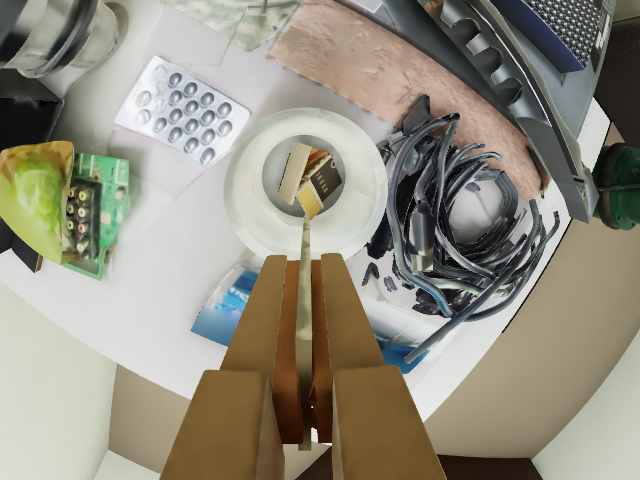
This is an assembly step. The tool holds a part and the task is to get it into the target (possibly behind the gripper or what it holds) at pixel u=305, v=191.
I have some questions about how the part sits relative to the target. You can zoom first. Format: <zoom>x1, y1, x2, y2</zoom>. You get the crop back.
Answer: <zoom>180, 60, 480, 360</zoom>
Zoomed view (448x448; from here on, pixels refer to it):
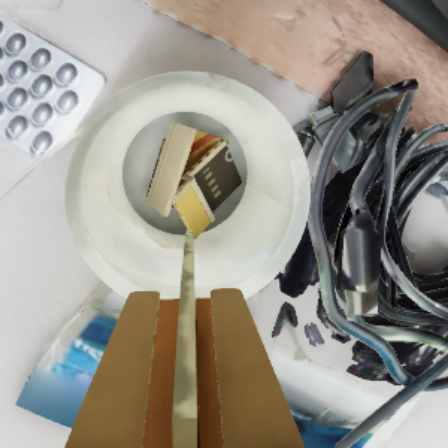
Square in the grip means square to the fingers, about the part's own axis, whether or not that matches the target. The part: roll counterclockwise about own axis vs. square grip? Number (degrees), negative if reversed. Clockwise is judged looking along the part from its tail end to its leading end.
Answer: -2
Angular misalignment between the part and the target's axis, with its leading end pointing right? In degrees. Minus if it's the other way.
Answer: +2
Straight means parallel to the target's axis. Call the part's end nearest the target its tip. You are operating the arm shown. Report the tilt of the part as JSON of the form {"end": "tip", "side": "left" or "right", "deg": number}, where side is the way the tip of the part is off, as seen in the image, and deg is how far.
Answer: {"end": "tip", "side": "right", "deg": 2}
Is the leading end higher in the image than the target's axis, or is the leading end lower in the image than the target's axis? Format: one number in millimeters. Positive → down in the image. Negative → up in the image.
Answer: +9
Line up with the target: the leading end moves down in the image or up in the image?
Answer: Up
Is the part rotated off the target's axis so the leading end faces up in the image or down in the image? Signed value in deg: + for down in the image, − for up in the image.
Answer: +1
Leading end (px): [189, 231]
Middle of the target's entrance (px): [187, 196]
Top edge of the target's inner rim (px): [187, 74]
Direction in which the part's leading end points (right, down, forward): [-0.04, -0.28, 0.96]
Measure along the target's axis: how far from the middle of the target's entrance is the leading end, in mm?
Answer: Unclear when looking along the axis: probably 11 to 27 mm. A look from the side would help.
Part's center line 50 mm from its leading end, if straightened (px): [196, 287]
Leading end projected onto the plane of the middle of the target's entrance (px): [188, 222]
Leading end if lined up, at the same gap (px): [188, 203]
